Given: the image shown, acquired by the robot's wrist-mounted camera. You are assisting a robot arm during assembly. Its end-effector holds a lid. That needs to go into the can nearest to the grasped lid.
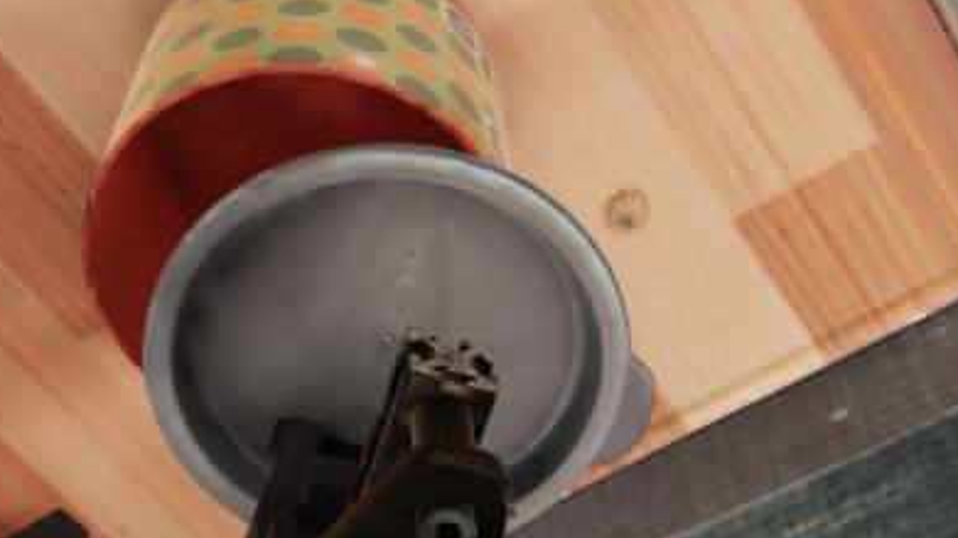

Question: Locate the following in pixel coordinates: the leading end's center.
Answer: (387,345)
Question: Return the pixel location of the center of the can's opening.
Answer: (299,265)
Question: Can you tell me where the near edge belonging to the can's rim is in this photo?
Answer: (311,72)
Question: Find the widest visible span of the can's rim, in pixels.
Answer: 421
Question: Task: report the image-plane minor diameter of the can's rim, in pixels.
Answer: 353
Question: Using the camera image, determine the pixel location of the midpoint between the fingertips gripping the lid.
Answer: (331,506)
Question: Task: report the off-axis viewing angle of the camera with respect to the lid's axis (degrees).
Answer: 32
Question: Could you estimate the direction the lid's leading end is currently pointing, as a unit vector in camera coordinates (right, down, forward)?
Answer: [-0.01, -0.47, 0.88]
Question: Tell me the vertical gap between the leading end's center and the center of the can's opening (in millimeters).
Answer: 12.8
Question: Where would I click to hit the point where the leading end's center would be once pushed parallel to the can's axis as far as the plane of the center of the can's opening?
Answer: (388,295)
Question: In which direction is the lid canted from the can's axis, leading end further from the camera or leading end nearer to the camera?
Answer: Further
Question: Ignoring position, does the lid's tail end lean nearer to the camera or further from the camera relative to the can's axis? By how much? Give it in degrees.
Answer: 3° nearer
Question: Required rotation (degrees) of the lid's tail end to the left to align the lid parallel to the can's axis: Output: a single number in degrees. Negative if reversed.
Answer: +1
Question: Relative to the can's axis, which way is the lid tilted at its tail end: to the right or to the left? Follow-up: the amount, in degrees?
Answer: 1° right
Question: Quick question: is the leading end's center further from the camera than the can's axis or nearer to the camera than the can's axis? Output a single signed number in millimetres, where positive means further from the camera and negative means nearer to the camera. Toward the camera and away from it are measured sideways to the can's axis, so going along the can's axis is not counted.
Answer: +3.9
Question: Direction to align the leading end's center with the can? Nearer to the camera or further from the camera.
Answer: Nearer
